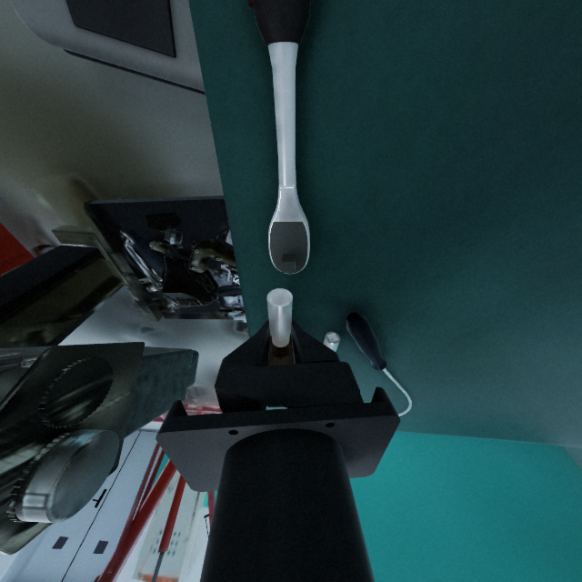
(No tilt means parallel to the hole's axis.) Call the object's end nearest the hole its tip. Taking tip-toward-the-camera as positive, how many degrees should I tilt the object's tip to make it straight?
2.4 degrees

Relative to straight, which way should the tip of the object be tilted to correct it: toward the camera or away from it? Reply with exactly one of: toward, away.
toward

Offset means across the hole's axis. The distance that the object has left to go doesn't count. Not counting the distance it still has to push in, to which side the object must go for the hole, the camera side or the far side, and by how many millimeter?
To the camera side, 8.3 mm.
